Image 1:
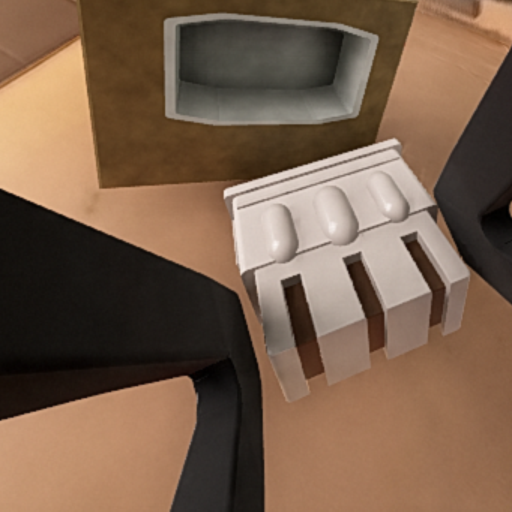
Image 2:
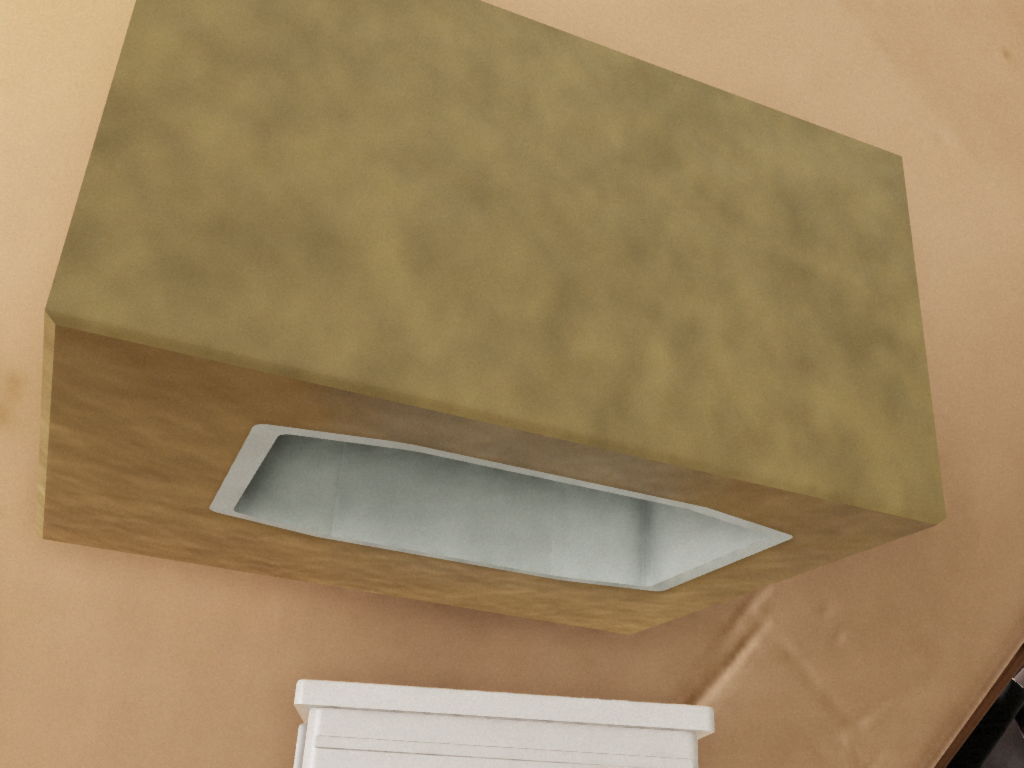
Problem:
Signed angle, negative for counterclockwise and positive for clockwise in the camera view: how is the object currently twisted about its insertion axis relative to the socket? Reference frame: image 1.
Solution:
-17°
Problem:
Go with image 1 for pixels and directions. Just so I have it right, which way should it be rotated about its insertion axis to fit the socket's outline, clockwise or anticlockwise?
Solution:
Clockwise
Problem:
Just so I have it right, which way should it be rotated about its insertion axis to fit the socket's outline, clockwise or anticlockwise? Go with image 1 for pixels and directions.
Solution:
Clockwise
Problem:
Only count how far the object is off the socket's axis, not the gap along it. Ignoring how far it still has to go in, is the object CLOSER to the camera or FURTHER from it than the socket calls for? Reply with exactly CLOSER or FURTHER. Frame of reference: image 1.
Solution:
FURTHER
